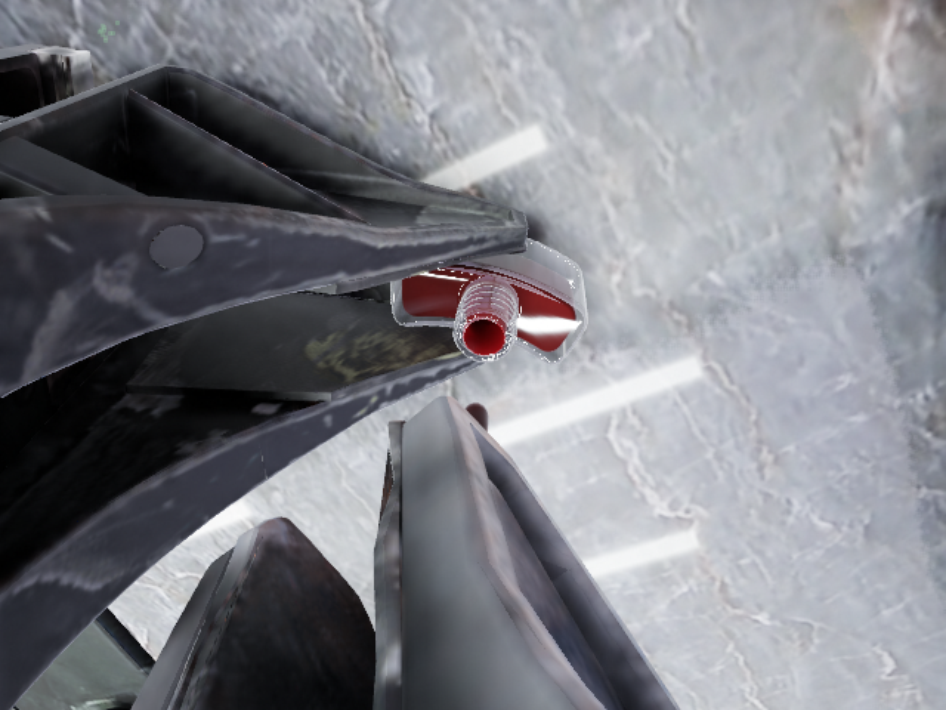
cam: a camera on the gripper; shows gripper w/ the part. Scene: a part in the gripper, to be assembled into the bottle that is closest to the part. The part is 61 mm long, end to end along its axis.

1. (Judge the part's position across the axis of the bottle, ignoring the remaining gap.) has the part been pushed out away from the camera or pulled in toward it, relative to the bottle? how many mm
pulled in toward the camera, 2.0 mm
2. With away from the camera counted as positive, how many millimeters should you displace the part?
2.0 mm
